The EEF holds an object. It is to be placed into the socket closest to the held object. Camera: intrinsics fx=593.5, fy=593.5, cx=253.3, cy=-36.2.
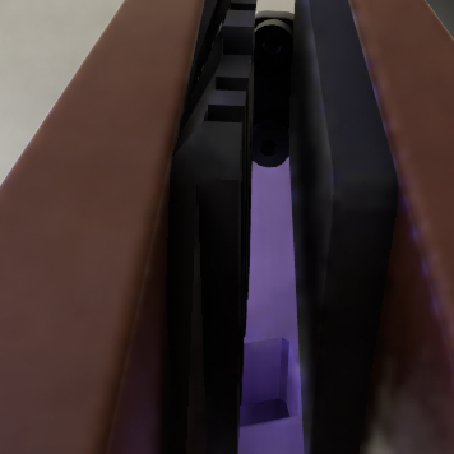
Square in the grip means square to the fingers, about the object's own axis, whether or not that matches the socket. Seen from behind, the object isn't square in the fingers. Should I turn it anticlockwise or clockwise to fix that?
anticlockwise
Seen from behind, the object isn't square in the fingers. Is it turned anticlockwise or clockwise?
clockwise
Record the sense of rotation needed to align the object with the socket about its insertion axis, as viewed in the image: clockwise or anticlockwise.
anticlockwise
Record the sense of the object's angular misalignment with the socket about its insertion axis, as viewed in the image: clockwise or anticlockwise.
clockwise
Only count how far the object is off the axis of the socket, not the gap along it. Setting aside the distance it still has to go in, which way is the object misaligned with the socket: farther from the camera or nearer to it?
Farther
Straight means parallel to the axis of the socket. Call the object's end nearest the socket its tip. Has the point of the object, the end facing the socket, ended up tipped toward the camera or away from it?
Toward the camera
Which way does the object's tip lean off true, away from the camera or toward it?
Toward
